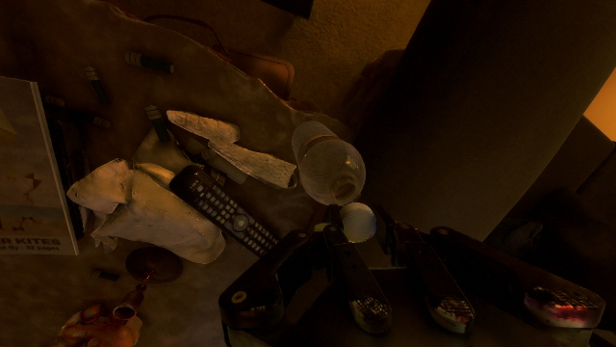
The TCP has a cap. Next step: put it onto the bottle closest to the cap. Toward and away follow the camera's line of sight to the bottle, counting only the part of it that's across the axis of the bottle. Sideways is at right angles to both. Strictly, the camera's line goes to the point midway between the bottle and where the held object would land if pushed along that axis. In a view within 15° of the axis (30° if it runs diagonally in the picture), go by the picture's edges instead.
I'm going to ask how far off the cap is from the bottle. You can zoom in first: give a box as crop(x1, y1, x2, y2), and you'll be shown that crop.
crop(290, 160, 390, 260)
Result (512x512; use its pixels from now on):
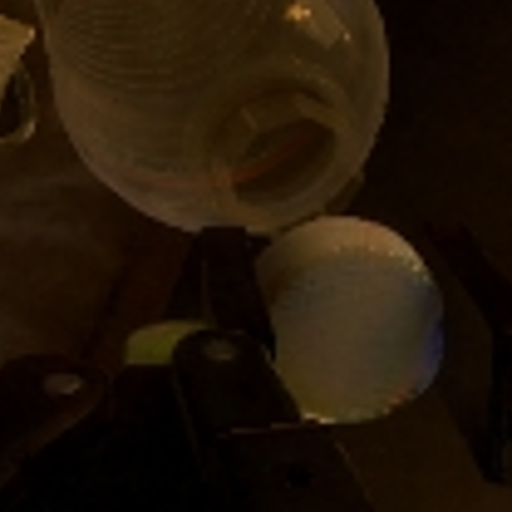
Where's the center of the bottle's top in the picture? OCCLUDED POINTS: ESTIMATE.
x=293, y=177
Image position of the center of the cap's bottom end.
x=336, y=305
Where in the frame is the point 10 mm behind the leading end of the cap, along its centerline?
x=349, y=338
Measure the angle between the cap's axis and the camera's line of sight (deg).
29°
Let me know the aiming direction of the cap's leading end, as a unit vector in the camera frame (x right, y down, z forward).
[0.02, -0.26, 0.97]
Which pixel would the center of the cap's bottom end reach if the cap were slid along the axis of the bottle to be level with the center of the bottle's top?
x=307, y=257
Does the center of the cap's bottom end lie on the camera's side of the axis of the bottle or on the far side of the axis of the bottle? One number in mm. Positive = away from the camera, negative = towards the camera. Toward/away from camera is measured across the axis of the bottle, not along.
14.7
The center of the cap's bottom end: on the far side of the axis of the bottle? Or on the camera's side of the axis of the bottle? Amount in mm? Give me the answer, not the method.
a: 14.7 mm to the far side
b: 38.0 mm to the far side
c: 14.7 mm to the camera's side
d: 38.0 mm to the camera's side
a
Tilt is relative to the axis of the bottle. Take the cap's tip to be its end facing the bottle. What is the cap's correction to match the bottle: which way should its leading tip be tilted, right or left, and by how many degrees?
Left, 4 degrees
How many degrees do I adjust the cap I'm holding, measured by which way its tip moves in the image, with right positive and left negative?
-4°
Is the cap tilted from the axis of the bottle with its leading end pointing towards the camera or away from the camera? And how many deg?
Away, 12°
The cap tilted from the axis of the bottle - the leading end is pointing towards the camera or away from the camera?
Away
